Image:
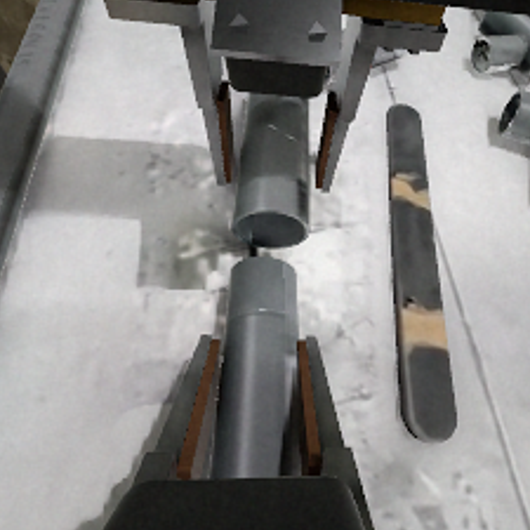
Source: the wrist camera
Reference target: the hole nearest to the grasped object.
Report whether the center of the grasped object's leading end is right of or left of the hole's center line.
left
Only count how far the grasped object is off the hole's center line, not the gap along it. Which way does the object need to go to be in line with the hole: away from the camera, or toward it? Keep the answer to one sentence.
It needs to go toward the camera.
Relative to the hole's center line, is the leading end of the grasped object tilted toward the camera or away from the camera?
away
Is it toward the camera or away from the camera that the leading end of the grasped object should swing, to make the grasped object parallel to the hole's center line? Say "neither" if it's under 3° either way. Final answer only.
toward
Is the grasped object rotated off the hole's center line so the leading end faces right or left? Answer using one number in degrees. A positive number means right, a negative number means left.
-0.7
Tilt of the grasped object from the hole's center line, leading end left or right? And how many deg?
left, 0.7°
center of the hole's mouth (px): (270, 230)
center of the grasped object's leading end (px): (263, 275)
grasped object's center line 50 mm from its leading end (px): (255, 411)
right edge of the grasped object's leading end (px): (296, 276)
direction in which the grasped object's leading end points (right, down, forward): [-0.03, -0.77, 0.64]
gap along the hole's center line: 1.81 cm
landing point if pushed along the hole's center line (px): (266, 235)
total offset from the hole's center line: 0.54 cm
